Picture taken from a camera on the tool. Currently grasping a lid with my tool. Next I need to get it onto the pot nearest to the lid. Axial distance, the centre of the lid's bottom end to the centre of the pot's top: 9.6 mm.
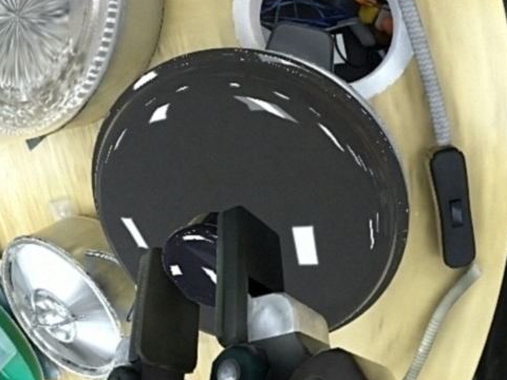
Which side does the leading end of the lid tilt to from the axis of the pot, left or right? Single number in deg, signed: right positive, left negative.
-1

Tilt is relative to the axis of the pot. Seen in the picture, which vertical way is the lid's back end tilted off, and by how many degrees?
Down, 8°

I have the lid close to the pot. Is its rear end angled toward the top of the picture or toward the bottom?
Bottom
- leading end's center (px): [233, 224]
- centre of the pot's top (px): [244, 215]
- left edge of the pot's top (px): [110, 192]
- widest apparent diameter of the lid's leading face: 327 px
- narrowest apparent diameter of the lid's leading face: 278 px
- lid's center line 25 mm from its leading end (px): [209, 265]
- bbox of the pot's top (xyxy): [111, 48, 411, 342]
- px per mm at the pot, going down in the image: 2.4
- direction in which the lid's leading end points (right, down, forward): [0.40, -0.53, 0.74]
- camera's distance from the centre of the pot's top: 13.3 cm
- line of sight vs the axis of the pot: 27°
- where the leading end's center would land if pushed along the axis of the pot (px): [241, 215]
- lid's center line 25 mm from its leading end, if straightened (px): [207, 255]
